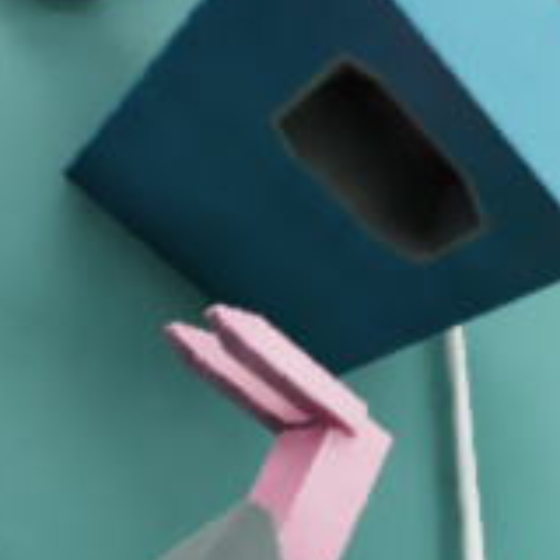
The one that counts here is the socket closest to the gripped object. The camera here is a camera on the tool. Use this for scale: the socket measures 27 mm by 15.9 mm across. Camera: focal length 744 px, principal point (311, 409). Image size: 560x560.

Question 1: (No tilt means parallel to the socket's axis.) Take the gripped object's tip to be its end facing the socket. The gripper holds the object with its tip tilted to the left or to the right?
The tip is tilted to the right.
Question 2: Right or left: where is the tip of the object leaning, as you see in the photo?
right
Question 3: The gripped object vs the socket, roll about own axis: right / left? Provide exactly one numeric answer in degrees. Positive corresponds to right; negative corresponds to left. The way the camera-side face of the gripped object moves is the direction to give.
1
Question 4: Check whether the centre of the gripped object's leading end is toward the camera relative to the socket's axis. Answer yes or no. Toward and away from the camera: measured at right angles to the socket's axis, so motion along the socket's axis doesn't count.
no
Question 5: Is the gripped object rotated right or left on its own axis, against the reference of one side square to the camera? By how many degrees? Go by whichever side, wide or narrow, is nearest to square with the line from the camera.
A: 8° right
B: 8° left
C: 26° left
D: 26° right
D
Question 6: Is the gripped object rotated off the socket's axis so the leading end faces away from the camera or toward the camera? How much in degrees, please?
toward, 11°
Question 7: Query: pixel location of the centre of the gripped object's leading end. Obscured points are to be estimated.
(286, 377)
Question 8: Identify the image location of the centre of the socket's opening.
(383, 172)
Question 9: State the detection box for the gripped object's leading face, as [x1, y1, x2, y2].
[177, 293, 387, 441]
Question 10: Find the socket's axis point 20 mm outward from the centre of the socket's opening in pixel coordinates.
(336, 277)
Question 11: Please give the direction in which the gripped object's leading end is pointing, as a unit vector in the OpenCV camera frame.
[0.42, -0.83, 0.38]
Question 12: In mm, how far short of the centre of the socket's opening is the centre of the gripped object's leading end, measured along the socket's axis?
34.1 mm
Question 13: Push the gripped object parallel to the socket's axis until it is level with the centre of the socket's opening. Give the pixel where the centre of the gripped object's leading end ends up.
(374, 183)
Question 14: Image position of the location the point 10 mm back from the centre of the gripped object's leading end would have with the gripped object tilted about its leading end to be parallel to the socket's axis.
(252, 453)
